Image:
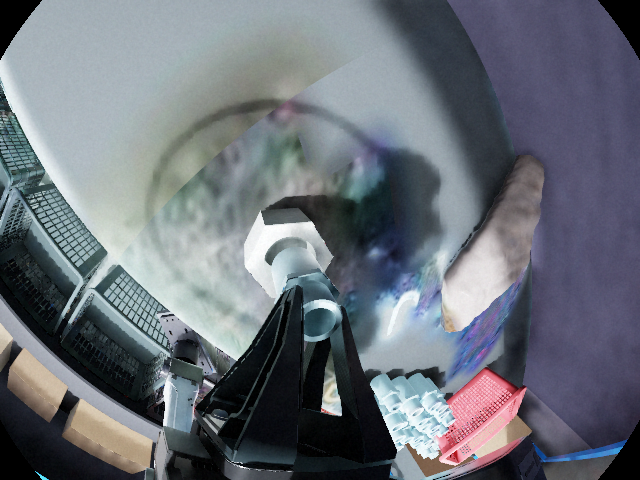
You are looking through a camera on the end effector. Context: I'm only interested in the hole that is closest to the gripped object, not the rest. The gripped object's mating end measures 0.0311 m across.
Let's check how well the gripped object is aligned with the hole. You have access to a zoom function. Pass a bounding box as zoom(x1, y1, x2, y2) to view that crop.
zoom(200, 210, 350, 360)
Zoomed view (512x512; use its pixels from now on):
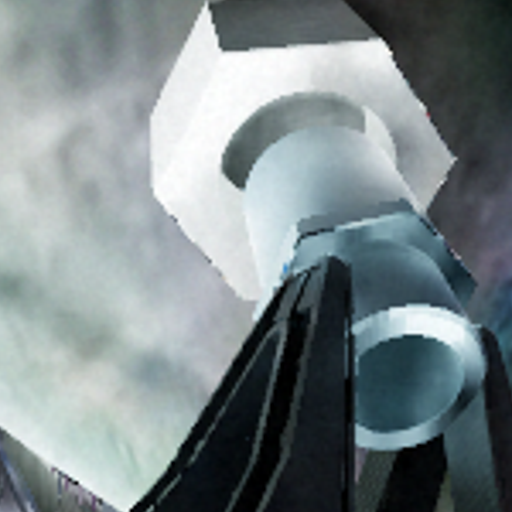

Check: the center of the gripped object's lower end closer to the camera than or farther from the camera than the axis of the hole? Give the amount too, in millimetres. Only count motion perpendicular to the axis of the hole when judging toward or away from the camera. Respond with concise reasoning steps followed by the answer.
Leading end at [321, 198], hole at [309, 177]
Gap along the axis ≈ 1.1 mm
Pushed straight in, it lands at [320, 195]
Its miss has a component of 21.4 px farther from the camera
Scale that way ≈ 4.52 px/mm
Offset = 21.4 / 4.52 = 4.7 mm
So: 4.7 mm farther

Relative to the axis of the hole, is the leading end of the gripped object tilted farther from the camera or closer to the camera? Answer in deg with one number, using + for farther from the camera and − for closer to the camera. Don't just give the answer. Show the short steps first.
If it were straight, the gripped object would be seen about 28° from end-on
It's seen about 28° from end-on
Its tail end leans 28 - 28 = 0°
So: 0

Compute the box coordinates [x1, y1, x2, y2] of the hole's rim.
[218, 90, 396, 257]

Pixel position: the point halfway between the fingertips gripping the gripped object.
[389, 313]

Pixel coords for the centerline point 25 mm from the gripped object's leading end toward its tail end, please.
[348, 259]

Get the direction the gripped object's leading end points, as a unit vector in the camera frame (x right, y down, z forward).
[-0.27, -0.33, 0.90]
